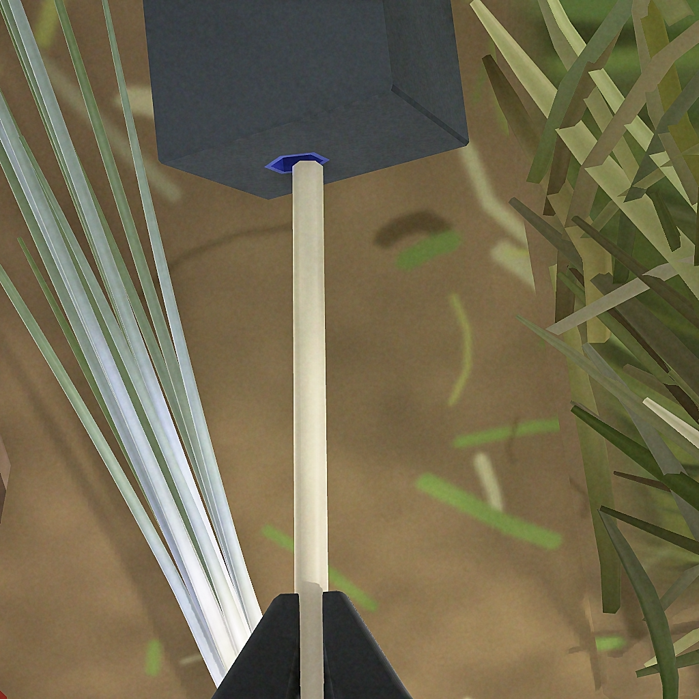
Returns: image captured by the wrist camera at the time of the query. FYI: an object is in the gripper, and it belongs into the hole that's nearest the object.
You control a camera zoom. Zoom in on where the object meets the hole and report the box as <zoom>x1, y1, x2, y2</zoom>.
<zoom>230, 90, 460, 320</zoom>
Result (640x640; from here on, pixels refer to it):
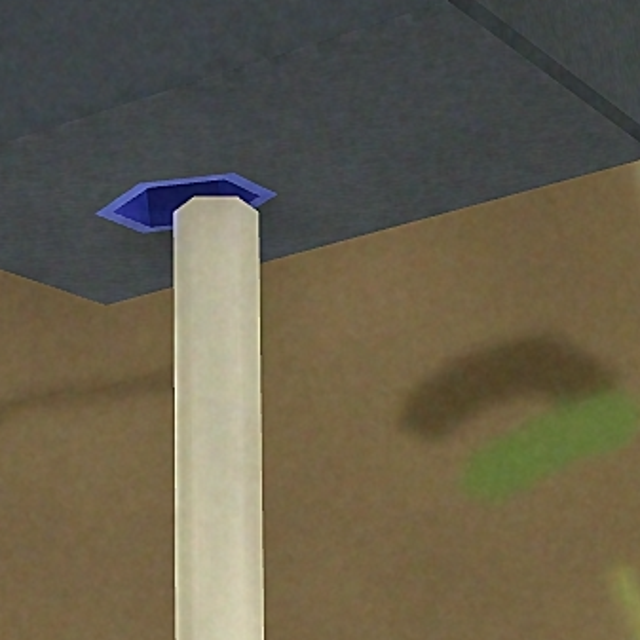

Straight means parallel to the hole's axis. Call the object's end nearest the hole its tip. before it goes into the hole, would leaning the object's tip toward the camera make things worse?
no
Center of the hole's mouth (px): (186, 204)
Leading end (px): (216, 211)
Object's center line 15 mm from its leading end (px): (218, 467)
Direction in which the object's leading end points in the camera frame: [-0.02, -0.98, 0.19]
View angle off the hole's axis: 72°

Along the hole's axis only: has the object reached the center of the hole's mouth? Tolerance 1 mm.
Yes
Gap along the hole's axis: 1 mm
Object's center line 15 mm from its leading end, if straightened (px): (245, 472)
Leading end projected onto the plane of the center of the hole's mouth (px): (215, 202)
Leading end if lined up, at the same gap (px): (187, 214)
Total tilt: 8°
